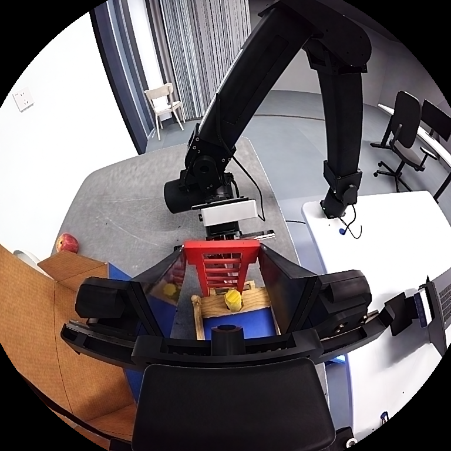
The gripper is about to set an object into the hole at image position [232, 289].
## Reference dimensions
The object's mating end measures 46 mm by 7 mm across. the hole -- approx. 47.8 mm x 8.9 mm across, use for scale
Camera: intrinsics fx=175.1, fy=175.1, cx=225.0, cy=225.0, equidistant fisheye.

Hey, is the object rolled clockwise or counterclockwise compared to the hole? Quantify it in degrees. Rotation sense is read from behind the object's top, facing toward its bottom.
6° clockwise
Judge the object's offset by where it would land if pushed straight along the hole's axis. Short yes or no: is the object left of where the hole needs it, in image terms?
Yes
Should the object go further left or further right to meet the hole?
right
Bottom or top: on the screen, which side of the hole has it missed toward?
bottom
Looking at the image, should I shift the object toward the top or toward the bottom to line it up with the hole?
Shift it toward the top of the image.
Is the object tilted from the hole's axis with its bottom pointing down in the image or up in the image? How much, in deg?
10° down
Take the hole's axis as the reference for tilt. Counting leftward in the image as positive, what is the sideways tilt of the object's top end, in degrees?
-6°
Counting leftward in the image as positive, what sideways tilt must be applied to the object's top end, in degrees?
6°
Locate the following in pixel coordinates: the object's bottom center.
[222, 295]
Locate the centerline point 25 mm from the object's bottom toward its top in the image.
[222, 286]
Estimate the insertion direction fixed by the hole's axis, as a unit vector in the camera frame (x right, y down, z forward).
[0.09, 0.57, 0.82]
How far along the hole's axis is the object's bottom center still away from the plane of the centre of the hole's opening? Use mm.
Can't tell exactly from nearly end-on: probably 13 to 38 mm. A side view would settle it.
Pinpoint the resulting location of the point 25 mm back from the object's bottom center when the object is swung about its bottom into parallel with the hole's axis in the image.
[219, 290]
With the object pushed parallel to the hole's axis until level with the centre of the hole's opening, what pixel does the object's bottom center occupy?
[224, 298]
